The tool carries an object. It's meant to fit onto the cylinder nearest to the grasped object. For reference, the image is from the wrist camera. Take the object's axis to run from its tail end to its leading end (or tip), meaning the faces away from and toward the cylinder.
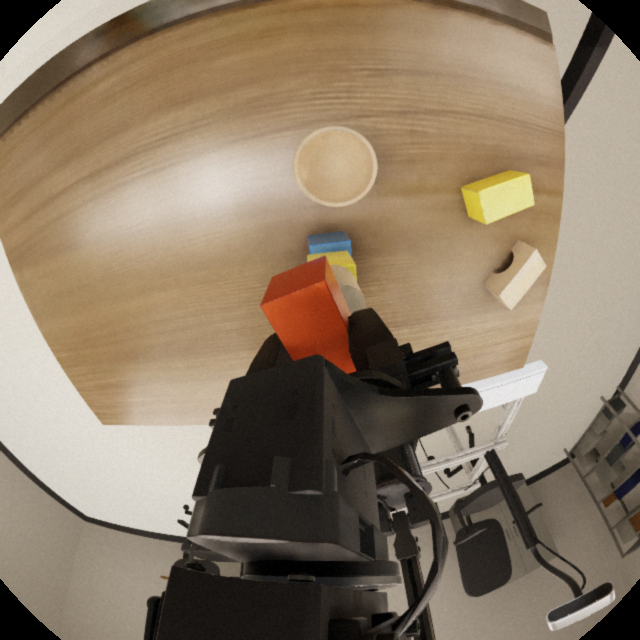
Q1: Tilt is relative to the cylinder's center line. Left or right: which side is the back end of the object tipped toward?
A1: Left

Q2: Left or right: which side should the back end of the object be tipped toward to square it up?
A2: Right

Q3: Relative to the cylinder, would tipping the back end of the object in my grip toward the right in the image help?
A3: Yes

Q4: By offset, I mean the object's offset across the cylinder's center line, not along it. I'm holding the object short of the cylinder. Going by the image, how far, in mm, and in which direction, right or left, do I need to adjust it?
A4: 10 mm, right

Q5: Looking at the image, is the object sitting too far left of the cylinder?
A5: Yes

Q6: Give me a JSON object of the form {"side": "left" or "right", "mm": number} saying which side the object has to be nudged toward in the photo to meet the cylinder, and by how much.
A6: {"side": "right", "mm": 10}
